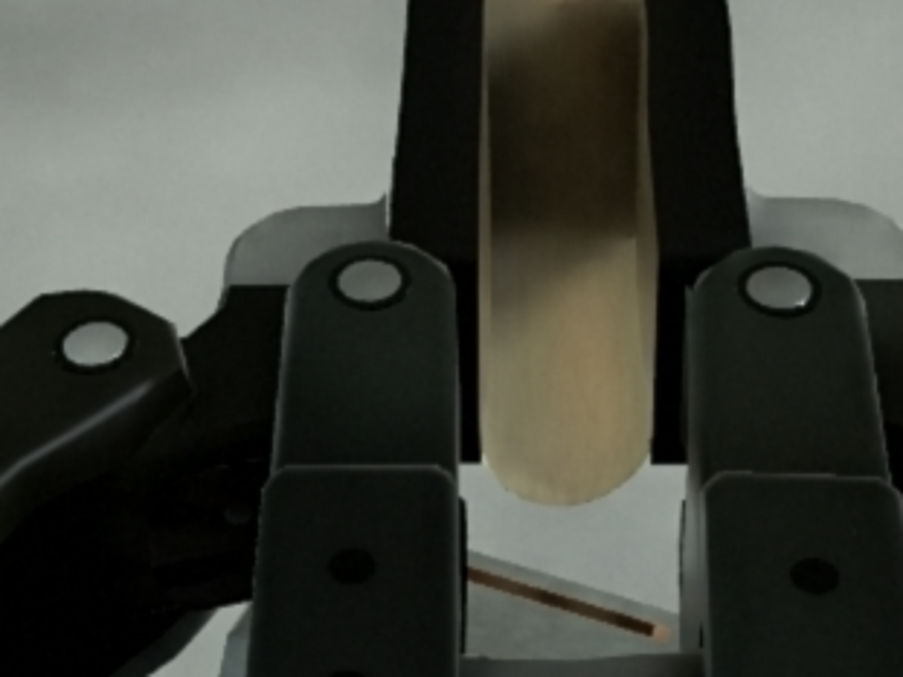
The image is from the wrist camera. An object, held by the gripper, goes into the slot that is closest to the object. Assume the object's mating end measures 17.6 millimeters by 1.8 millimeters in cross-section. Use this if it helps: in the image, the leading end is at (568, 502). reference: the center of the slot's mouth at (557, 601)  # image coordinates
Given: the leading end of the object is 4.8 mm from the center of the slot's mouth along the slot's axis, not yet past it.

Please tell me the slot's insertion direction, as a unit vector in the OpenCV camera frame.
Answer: [-0.20, 0.90, 0.38]
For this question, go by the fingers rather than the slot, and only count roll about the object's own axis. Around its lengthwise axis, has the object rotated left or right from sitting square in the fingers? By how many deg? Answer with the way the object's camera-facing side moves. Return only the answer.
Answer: 13° right
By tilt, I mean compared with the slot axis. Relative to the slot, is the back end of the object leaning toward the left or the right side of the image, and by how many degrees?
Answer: Toward the left side, 13 degrees
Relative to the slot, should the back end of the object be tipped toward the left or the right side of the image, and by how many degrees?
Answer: Toward the right side, 13 degrees
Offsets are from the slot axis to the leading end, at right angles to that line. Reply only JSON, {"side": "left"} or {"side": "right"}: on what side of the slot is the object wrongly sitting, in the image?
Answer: {"side": "left"}
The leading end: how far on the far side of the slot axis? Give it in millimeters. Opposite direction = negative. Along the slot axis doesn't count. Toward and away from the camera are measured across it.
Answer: 11
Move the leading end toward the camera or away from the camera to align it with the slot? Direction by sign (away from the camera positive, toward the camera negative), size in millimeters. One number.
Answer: -11
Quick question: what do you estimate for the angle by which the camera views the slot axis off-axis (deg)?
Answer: 62
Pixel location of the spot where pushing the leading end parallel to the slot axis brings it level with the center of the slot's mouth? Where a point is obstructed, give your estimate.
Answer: (556, 546)
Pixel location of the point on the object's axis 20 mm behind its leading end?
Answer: (568, 315)
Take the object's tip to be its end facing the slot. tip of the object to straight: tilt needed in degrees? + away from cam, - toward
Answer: -6°
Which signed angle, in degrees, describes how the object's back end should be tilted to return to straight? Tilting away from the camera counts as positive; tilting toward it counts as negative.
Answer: +6°
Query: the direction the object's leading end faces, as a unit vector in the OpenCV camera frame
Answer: [0.04, 0.90, 0.44]
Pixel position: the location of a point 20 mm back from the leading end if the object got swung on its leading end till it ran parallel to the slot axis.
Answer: (619, 314)
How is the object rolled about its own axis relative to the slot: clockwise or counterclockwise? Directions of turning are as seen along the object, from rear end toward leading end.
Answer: counterclockwise
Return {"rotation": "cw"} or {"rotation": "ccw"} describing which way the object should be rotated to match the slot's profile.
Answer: {"rotation": "cw"}
